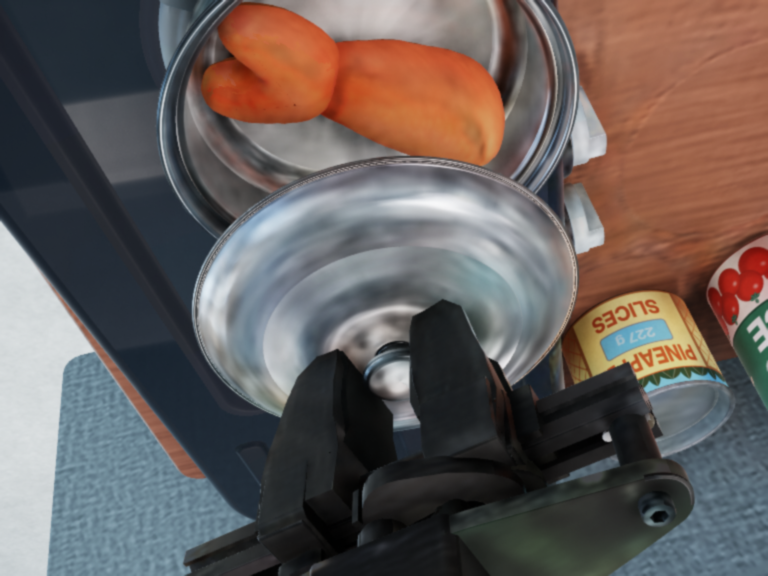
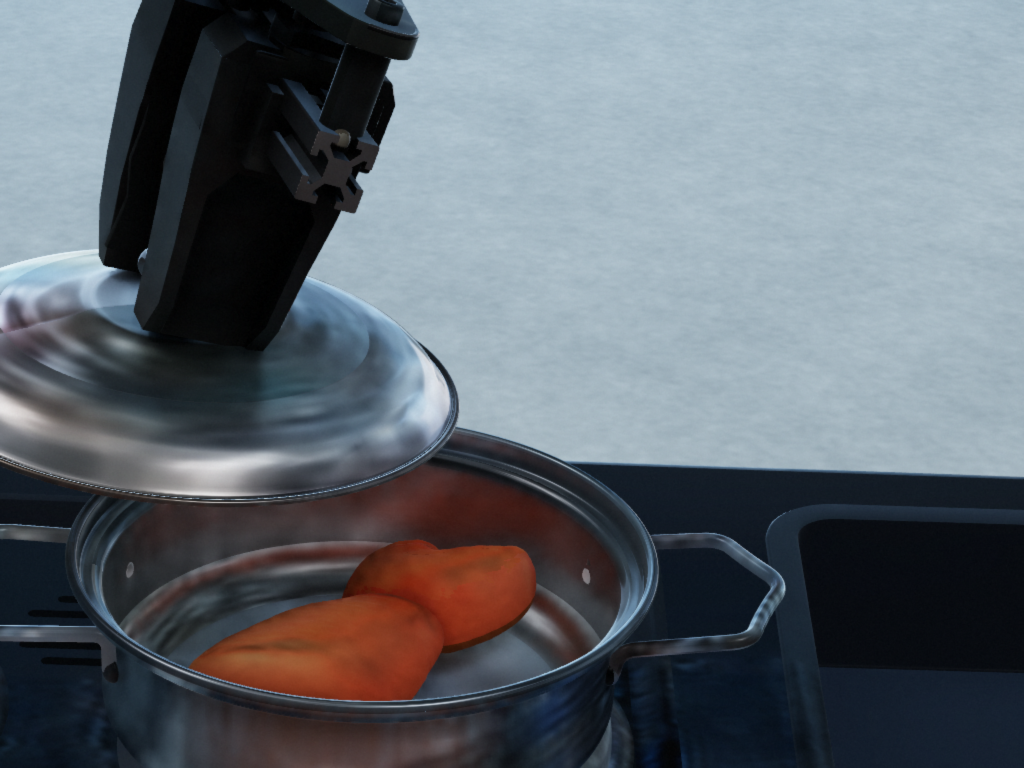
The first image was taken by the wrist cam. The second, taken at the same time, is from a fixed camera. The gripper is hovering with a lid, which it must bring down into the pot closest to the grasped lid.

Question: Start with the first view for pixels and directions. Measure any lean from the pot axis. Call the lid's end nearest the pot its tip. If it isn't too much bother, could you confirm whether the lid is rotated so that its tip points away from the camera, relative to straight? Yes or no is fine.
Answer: Yes
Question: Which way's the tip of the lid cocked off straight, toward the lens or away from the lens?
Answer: Away
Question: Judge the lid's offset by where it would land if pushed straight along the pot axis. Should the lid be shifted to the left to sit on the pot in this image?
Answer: No
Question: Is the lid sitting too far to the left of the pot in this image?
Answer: Yes
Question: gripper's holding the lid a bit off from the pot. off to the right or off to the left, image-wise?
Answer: to the left
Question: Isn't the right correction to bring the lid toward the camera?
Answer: Yes
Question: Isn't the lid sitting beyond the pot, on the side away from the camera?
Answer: Yes
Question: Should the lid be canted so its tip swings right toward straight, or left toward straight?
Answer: Left
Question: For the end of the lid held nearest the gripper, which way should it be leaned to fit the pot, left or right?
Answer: right
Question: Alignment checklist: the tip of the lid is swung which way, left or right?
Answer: right
